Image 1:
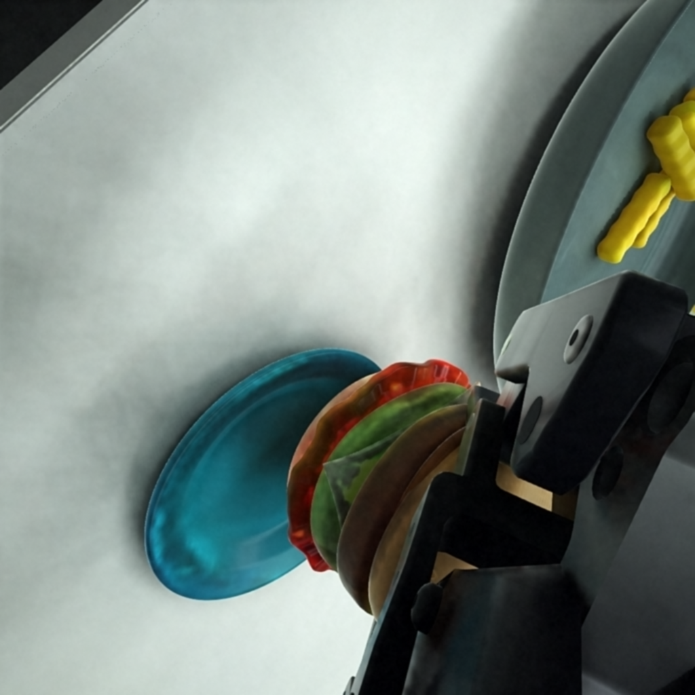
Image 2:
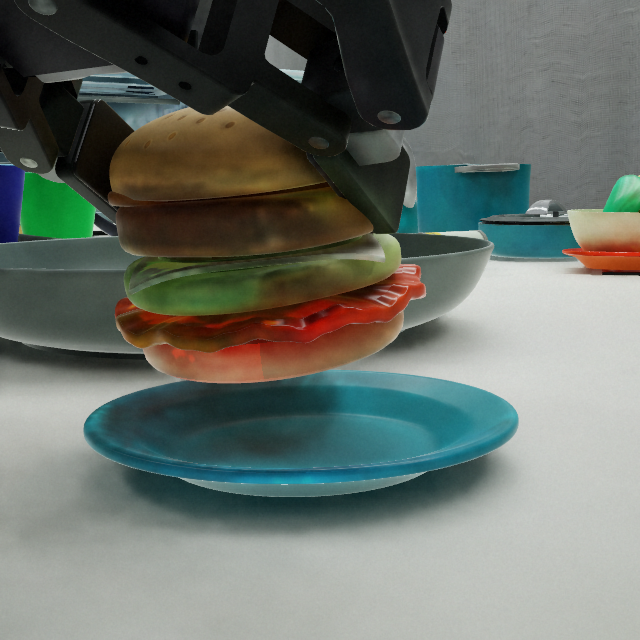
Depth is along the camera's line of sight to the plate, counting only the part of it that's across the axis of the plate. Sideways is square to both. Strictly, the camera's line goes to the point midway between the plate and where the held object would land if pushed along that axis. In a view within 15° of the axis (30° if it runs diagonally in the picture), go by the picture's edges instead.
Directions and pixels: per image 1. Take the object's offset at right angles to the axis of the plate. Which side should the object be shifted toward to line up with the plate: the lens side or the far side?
the lens side

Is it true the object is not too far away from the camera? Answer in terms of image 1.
No

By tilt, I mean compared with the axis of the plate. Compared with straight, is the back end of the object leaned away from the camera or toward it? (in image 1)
Toward the camera

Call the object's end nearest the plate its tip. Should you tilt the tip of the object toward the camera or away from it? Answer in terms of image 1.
toward

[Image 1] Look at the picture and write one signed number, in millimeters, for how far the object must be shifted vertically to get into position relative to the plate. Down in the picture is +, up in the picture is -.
+24.3 mm

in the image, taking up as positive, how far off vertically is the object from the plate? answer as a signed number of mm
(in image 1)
+24.3 mm

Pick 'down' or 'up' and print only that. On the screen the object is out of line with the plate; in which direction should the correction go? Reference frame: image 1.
down
